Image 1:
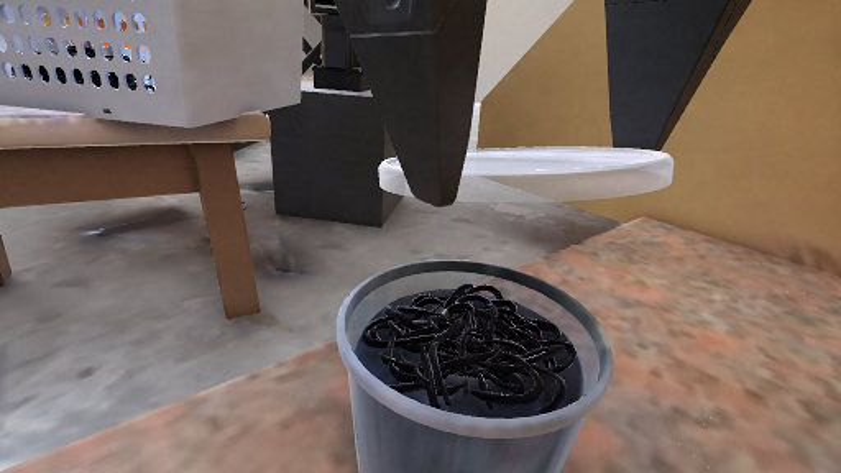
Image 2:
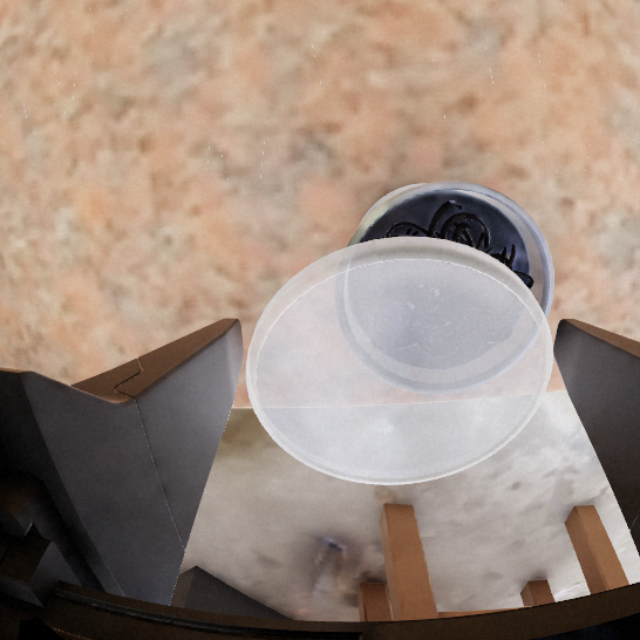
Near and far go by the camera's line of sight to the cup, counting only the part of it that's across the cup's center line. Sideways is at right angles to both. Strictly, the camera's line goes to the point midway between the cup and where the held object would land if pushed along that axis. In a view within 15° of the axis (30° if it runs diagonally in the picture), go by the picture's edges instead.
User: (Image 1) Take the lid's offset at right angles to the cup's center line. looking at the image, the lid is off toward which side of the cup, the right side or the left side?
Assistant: the right side
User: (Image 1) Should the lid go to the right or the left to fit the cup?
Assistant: It should go to the left.
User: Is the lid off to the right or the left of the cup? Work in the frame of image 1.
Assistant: It's off to the right.
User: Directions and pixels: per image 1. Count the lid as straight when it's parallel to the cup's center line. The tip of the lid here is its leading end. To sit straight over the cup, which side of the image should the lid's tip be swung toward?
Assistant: Left
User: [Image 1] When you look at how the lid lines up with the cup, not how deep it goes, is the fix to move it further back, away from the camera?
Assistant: No
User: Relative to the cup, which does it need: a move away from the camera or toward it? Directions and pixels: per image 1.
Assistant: toward
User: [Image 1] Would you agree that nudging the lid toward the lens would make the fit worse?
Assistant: No
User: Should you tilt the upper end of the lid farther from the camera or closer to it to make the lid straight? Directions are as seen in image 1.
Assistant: closer
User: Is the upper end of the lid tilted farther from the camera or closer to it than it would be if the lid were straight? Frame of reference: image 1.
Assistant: farther
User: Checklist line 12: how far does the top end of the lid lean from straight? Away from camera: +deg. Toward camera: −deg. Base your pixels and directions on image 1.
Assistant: 7.1°
